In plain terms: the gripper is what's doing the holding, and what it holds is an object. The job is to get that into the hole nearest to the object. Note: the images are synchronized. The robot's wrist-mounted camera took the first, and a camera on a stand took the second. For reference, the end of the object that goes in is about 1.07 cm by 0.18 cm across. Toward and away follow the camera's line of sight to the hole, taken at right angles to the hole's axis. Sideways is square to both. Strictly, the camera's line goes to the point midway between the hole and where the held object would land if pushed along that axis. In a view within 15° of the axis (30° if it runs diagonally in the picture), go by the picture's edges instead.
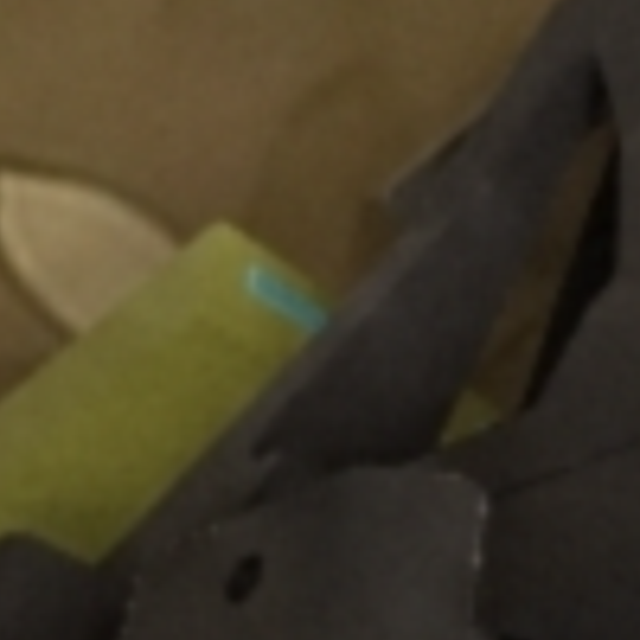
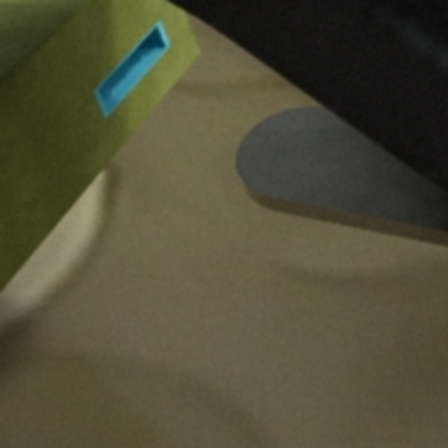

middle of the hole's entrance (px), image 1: (297, 308)
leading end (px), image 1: (399, 225)
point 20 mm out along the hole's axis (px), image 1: (429, 205)
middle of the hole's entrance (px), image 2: (133, 67)
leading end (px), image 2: (244, 148)
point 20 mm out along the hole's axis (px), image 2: (326, 58)
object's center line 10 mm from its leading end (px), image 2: (351, 166)
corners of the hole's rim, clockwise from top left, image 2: (157, 25), (166, 47), (108, 112), (98, 88)
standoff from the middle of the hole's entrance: 11.3 mm
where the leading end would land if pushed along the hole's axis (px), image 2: (141, 146)
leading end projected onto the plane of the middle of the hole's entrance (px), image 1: (328, 280)
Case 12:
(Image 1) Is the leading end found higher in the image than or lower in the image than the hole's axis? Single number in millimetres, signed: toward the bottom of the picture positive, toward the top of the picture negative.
-0.3
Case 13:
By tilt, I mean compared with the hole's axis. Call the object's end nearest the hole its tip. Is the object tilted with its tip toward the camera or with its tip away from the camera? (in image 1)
It's tilted 7° with its tip toward the camera.
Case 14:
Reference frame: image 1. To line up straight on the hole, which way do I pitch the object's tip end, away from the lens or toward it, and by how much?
Away from the lens, 7°
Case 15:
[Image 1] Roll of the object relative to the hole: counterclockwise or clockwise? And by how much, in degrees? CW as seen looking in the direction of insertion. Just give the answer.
counterclockwise, 9°
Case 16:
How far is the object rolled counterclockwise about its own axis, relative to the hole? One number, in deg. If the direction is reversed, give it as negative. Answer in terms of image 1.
9
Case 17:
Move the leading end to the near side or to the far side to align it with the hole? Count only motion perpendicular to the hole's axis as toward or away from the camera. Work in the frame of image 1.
near side
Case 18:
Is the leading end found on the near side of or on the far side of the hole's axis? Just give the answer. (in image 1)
far side
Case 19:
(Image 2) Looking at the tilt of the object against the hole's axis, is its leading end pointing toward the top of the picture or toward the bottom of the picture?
up
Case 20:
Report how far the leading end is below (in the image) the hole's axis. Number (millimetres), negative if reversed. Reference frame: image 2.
7.6
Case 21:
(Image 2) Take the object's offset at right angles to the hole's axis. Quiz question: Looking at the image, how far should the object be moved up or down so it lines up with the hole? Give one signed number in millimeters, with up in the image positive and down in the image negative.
+7.6 mm
